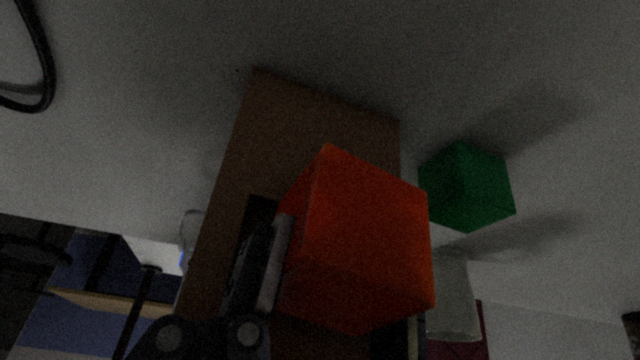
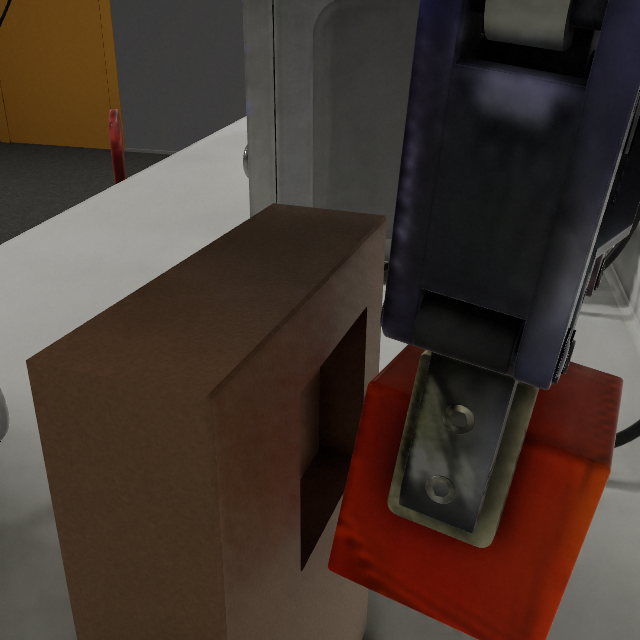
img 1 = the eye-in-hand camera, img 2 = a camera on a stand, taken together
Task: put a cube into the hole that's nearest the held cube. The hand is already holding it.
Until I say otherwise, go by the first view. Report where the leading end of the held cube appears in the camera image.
[315, 265]

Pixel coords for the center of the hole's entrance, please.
[289, 253]

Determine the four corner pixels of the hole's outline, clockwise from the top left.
[249, 193], [340, 218], [332, 318], [222, 297]

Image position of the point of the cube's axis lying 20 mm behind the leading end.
[336, 248]

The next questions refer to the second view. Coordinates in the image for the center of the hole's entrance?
[335, 431]

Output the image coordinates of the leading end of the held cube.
[383, 435]

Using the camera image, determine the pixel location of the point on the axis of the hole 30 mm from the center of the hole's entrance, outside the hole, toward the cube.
[445, 455]

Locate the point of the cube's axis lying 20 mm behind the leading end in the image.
[460, 464]

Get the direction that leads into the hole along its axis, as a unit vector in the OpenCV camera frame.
[-0.94, -0.15, 0.31]

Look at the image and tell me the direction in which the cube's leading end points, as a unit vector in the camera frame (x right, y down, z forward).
[-0.89, -0.30, 0.33]

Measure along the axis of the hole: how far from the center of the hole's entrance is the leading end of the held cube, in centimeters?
1.5 cm

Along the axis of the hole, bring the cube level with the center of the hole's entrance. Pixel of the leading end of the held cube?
[324, 423]

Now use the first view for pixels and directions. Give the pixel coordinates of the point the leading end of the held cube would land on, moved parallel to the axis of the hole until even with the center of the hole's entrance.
[304, 273]

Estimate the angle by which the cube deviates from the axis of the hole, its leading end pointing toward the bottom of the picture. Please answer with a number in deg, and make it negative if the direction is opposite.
+7

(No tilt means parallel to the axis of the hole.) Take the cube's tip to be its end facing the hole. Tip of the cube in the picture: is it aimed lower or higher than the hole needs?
lower

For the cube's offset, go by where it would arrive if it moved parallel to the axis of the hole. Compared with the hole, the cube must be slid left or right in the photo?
Left

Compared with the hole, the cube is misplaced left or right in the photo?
Right

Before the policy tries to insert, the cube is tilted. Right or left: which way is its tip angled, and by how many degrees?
Left, 6 degrees

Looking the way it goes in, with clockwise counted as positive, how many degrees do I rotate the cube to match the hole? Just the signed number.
-6

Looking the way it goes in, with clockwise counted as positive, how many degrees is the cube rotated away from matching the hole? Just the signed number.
+6

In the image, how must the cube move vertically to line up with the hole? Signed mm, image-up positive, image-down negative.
+10 mm

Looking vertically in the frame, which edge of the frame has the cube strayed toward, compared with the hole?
The bottom edge
